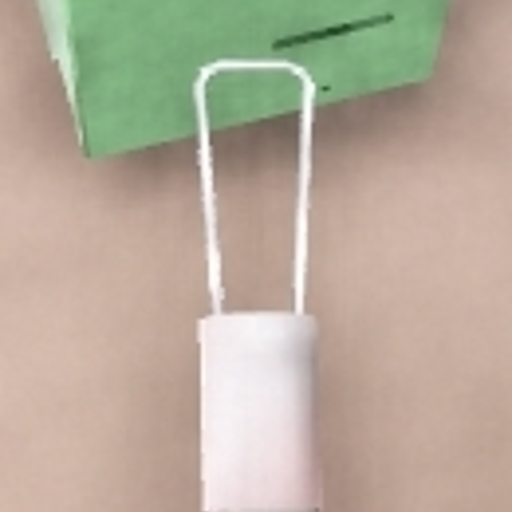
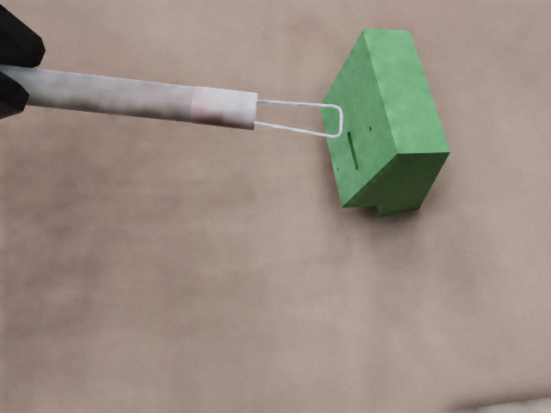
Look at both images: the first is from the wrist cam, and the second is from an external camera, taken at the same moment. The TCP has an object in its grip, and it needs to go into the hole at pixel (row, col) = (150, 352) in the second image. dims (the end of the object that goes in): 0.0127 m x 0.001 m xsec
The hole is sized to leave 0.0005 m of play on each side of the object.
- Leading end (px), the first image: [253, 60]
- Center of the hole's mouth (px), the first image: [332, 31]
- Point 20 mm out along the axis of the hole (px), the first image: [386, 193]
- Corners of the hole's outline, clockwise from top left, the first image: [271, 41], [394, 12], [392, 22], [271, 51]
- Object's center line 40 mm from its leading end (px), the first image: [262, 431]
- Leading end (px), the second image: [342, 122]
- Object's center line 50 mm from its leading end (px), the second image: [189, 105]
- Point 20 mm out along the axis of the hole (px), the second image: [294, 152]
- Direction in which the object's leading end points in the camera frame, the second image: [0.99, 0.10, 0.03]
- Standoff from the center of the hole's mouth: 2.0 mm
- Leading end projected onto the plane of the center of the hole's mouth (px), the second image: [348, 122]
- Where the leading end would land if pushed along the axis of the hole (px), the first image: [247, 43]
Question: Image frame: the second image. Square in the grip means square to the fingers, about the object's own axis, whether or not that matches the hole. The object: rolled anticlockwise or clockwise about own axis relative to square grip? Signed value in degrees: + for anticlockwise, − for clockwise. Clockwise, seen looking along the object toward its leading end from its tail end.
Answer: -3
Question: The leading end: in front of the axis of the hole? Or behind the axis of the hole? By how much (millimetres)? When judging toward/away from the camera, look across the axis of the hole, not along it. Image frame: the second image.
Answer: Behind, 3.4 mm
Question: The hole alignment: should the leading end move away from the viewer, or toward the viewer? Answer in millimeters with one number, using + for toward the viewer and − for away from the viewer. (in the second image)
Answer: 3.4
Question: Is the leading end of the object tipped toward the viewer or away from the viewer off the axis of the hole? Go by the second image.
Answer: Toward
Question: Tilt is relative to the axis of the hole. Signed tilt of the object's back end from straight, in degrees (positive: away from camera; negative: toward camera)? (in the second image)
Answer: +15°
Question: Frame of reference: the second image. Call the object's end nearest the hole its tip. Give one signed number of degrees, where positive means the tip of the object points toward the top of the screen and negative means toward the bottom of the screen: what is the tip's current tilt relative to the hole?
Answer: -7
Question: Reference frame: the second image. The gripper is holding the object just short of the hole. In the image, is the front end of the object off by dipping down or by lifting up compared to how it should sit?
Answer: down
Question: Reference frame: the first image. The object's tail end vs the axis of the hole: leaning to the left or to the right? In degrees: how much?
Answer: Left, 15 degrees
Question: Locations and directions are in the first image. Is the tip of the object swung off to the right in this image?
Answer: Yes.
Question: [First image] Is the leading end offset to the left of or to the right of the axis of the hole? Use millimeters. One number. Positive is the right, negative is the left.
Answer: -9.1
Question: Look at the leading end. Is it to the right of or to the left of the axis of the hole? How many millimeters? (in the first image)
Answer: Left, 9.1 mm
